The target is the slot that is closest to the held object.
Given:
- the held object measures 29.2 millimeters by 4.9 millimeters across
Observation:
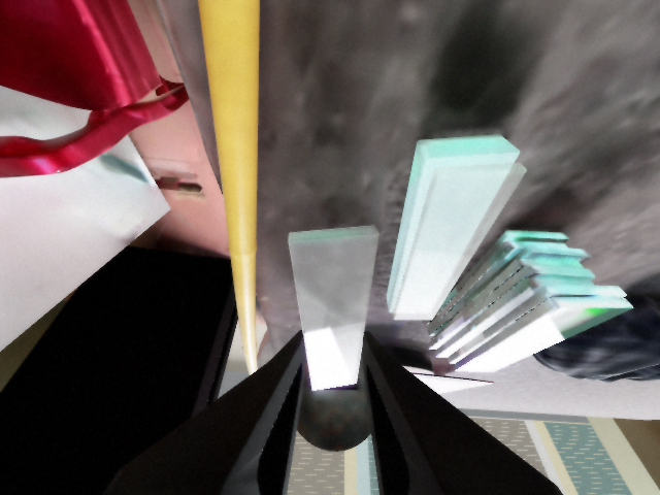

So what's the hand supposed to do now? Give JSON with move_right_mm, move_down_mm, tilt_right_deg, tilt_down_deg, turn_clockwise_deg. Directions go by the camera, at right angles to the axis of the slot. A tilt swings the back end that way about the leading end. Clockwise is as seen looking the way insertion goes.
{"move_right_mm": -0.2, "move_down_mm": -0.3, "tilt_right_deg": -5, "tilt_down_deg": 11, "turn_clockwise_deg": 10}
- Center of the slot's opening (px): [334, 383]
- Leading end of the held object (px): [334, 383]
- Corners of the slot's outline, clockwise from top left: [312, 378], [357, 378], [357, 389], [311, 388]
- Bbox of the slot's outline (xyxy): [311, 378, 357, 389]
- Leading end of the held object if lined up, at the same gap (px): [333, 382]
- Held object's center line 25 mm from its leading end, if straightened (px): [330, 374]
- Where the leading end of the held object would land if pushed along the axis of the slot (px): [334, 384]
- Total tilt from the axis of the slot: 12°
